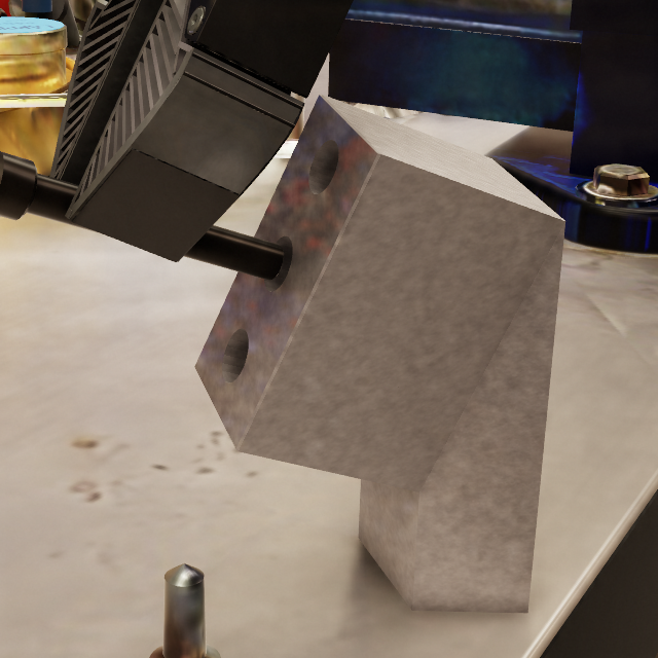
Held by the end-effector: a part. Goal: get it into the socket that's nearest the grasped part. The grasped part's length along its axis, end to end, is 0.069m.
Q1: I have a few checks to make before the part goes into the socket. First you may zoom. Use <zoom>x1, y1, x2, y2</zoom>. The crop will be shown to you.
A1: <zoom>180, 190, 360, 370</zoom>
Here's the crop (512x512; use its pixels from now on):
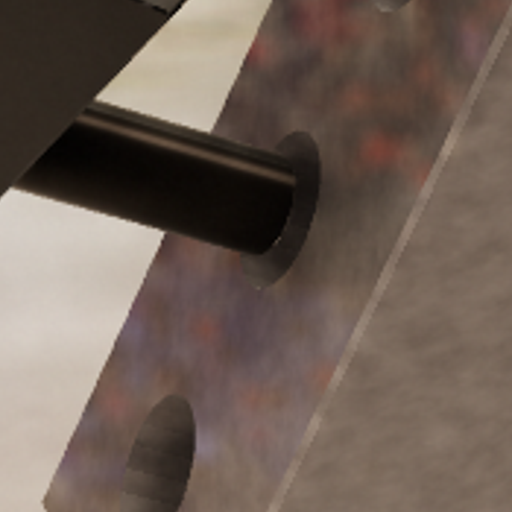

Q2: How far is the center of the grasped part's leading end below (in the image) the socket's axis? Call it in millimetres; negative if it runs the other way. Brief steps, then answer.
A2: Leading end at (271, 206), socket at (279, 209)
Gap along the axis ≈ 0.8 mm
Pushed straight in, it lands at (279, 208)
Its miss has a component of 0.7 px toward the top of the picture
Scale that way ≈ 12.43 px/mm
Offset = 0.7 / 12.43 = 0.1 mm
Answer: -0.1

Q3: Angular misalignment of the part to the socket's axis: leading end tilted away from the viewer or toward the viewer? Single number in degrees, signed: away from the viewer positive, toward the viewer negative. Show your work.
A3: Leading end at (271, 206)
20 mm back along its center line: (55, 144)
If it were straight, that would be at (49, 138)
The difference has a component of 7.0 px toward the viewer
At about 4.8 px/mm, that's 7.0 / 4.8 = 1.5 mm
Its tail end leans asin(1.5 / 20) = 4° that way, so its leading end points away from the viewer
Answer: +4

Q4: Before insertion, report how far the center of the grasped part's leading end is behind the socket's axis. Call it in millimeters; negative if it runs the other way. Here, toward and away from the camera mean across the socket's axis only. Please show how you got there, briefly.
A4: Leading end at (271, 206), socket at (279, 209)
Gap along the axis ≈ 0.8 mm
Pushed straight in, it lands at (279, 208)
Its miss has a component of 0.4 px away from the viewer
Scale that way ≈ 5.32 px/mm
Offset = 0.4 / 5.32 = 0.1 mm
Answer: +0.1
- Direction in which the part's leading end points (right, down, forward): [0.82, 0.21, 0.53]
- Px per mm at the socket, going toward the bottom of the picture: 12.4
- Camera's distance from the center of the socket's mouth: 31.0 cm
